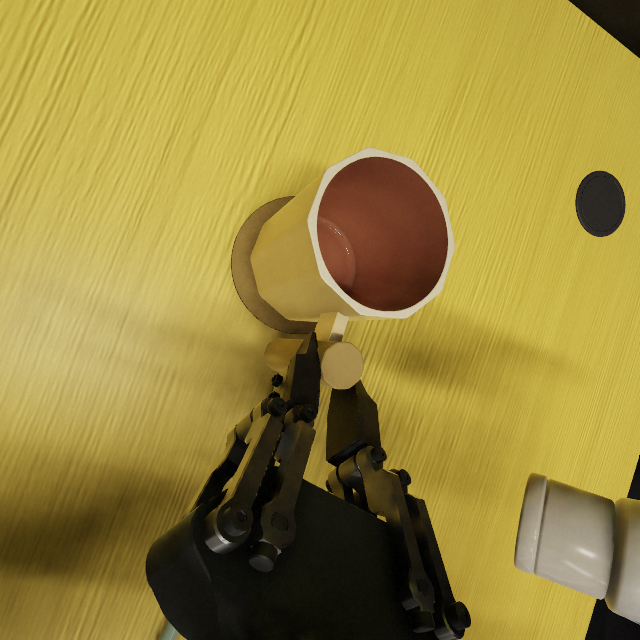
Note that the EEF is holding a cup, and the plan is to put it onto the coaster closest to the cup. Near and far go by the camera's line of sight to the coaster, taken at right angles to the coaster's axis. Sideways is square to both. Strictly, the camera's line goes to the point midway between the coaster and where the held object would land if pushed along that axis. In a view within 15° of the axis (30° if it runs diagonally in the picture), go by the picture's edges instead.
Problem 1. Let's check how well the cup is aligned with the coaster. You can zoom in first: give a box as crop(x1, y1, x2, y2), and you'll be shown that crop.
crop(190, 140, 430, 380)
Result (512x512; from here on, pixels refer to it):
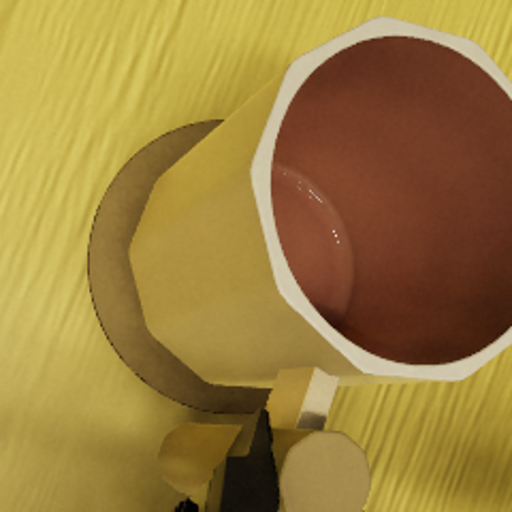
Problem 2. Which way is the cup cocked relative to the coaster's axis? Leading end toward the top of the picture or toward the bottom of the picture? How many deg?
down, 1 degree
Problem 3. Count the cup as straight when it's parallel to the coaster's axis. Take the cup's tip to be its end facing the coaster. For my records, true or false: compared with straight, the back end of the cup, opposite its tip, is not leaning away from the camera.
False
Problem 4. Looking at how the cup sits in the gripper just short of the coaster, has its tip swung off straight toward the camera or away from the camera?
Its tip has swung 8° toward the camera.
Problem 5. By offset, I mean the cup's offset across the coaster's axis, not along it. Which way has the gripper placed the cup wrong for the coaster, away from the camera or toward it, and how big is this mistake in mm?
Away from the camera, 2 mm.
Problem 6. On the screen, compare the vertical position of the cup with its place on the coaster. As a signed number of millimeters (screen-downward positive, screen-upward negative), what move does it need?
-1 mm
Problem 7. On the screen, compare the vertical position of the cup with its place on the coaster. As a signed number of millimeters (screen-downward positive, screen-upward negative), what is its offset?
+1 mm
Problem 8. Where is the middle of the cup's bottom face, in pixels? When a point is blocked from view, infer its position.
(249,267)
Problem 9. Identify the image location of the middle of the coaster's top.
(237,268)
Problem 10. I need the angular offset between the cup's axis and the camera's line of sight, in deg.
24 degrees
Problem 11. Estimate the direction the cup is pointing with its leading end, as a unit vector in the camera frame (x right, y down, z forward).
[-0.40, 0.02, 0.91]
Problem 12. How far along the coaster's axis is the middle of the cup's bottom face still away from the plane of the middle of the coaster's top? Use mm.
Can't tell exactly from this far: probably 0 to 23 mm. A closer look would help.
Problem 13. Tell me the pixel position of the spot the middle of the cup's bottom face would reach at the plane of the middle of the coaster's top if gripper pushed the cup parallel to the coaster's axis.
(243,269)
